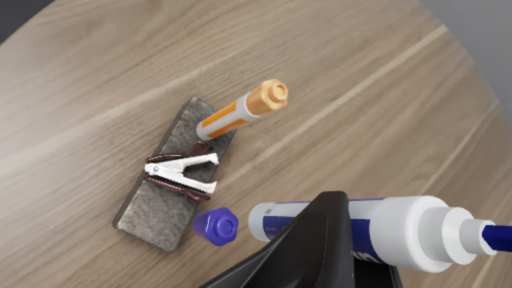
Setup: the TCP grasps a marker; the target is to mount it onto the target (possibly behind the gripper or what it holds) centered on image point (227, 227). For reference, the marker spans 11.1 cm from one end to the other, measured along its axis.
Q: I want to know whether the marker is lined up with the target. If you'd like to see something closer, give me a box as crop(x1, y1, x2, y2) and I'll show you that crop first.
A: crop(180, 140, 320, 280)
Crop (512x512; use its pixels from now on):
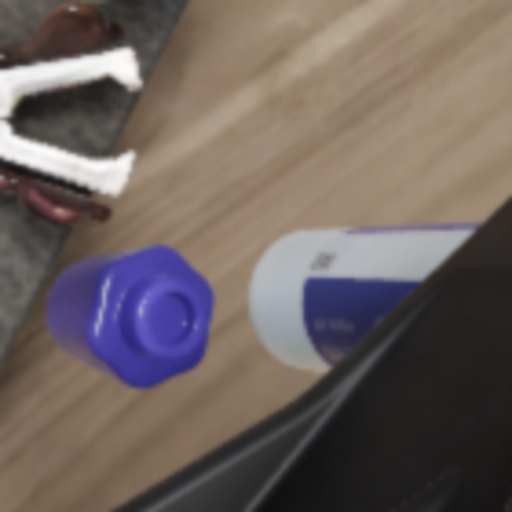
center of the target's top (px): x=173, y=318
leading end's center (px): x=309, y=298
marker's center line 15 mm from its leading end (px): x=364, y=302
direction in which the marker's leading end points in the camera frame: [-0.41, 0.18, 0.89]
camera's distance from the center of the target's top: 17.1 cm
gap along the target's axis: 13.8 mm
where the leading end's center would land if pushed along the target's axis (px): x=258, y=295
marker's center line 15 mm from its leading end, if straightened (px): x=374, y=302
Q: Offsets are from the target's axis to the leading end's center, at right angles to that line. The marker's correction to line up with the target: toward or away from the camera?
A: Toward
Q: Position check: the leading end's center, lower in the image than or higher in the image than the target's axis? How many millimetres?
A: higher, 4.1 mm
